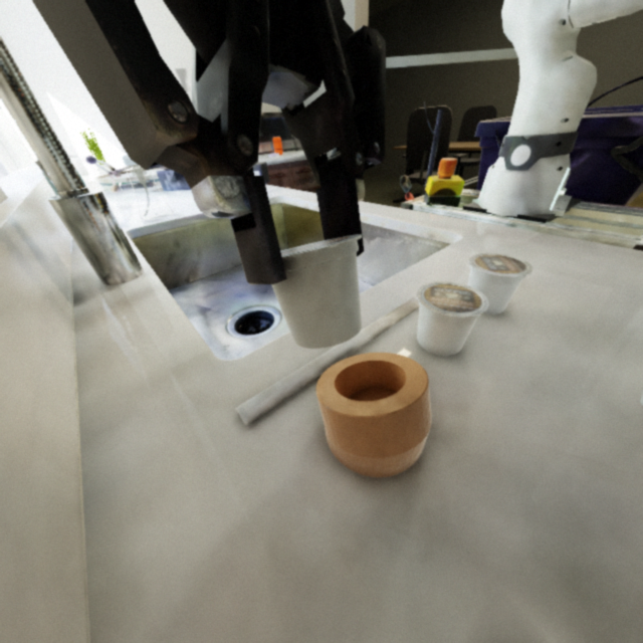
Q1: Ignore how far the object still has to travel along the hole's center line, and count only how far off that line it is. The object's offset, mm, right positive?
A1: -17.6 mm
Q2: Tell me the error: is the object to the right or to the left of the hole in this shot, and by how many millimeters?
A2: To the left, 17.6 millimeters
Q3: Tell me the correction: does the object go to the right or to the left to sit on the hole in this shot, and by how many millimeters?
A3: To the right, 17.6 millimeters
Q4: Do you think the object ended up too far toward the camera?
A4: Yes
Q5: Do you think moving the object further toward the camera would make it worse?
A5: Yes
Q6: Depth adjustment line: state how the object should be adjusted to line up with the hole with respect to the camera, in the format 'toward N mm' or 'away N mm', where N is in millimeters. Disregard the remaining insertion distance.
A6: away 3.9 mm
